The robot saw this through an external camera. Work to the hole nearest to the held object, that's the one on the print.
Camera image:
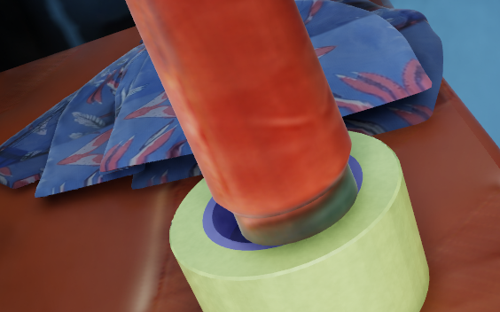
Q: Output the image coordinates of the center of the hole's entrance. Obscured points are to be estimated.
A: (280, 194)

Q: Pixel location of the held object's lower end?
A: (297, 205)

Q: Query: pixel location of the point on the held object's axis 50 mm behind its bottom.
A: (221, 23)

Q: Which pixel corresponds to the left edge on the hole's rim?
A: (211, 221)

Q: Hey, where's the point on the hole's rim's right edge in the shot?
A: (350, 168)

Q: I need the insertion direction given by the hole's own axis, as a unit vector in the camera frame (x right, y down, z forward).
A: [0.32, 0.81, 0.50]

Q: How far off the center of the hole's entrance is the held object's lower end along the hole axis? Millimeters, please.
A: 2 mm

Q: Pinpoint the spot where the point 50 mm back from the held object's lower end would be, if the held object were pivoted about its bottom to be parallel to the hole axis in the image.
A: (229, 24)

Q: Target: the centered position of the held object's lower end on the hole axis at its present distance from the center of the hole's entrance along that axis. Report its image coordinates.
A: (278, 189)

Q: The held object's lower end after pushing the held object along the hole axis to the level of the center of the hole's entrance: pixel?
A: (299, 211)

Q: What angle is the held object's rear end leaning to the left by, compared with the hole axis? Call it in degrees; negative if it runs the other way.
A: 1.8

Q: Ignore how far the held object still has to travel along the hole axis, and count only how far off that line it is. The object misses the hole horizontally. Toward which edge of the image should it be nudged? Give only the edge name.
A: left

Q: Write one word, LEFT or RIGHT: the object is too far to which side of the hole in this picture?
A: RIGHT

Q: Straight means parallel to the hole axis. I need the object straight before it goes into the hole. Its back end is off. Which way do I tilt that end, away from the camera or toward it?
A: Toward the camera.

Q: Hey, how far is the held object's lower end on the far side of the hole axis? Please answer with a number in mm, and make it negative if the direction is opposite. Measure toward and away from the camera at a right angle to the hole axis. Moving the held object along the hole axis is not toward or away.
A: -11

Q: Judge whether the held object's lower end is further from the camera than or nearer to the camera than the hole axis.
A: nearer
